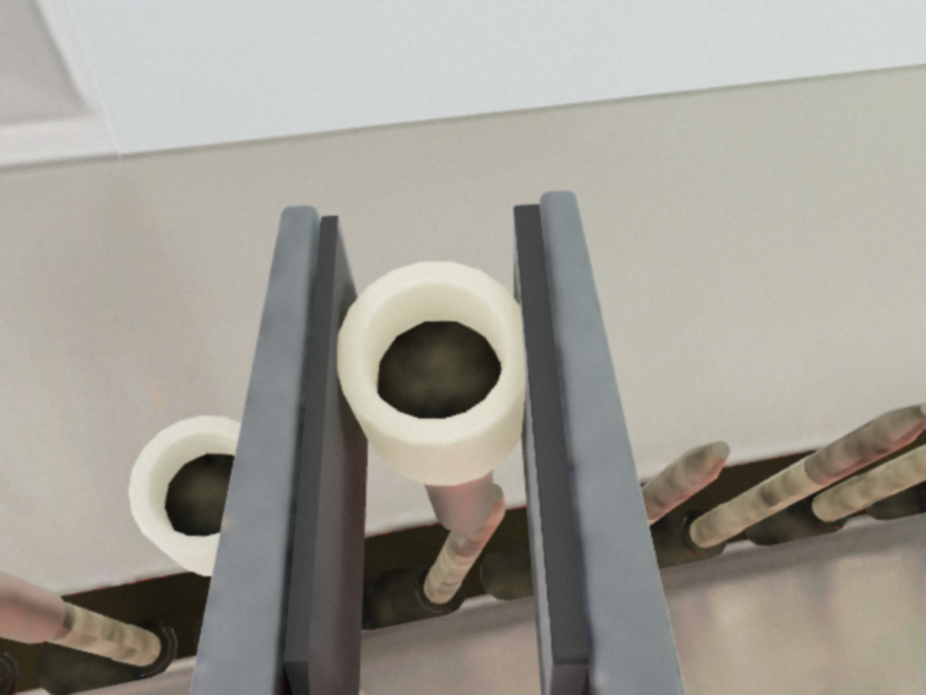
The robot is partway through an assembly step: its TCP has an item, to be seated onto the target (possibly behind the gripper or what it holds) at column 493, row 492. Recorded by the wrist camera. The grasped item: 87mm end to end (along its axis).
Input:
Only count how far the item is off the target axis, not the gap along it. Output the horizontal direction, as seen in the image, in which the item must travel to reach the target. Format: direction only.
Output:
right
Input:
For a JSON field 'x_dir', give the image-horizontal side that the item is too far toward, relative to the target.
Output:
left
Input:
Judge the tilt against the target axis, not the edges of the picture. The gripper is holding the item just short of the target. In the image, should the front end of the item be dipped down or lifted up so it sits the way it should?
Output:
down
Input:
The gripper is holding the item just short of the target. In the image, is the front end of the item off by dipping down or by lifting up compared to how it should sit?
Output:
up
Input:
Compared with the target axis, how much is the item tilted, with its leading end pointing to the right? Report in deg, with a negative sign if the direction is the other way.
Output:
8
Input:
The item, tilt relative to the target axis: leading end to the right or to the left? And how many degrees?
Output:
8° right
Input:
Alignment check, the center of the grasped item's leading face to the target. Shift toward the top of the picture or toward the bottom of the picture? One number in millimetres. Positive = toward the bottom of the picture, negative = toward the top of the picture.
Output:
-3.4
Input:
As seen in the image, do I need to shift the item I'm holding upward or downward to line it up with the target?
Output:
upward
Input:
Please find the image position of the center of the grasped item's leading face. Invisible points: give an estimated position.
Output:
(463, 502)
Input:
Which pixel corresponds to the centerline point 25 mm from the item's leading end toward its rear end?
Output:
(457, 474)
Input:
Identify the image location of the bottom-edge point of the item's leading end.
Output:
(463, 533)
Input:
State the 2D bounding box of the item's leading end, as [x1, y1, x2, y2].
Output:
[432, 473, 493, 533]
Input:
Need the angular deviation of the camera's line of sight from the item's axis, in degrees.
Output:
11
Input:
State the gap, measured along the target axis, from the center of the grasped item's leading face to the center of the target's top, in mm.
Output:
4.9
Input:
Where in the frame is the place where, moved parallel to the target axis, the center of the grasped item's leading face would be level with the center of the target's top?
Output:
(460, 508)
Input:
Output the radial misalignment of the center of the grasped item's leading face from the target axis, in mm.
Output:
7.6
